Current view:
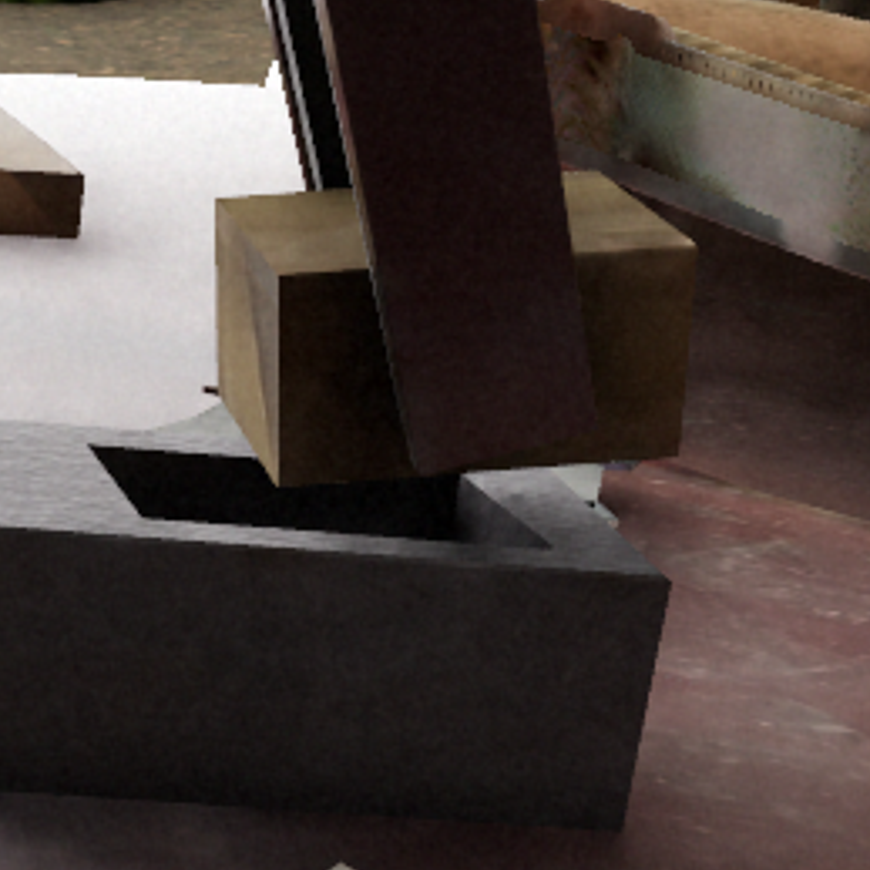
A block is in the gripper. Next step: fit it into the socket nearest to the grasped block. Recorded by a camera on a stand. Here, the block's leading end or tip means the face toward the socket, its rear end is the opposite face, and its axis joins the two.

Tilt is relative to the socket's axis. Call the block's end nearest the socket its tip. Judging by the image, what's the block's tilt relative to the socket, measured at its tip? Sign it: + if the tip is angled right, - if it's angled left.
7°
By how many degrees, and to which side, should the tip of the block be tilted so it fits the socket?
7° to the left
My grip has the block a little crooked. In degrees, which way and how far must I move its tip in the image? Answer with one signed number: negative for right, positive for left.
7°
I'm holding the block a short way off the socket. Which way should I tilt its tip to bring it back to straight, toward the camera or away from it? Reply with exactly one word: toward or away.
toward
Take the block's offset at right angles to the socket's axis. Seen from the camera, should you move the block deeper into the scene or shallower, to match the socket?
Shallower
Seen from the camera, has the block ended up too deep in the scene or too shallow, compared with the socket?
Too deep
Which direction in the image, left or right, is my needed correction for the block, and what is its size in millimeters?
Left, 14 mm
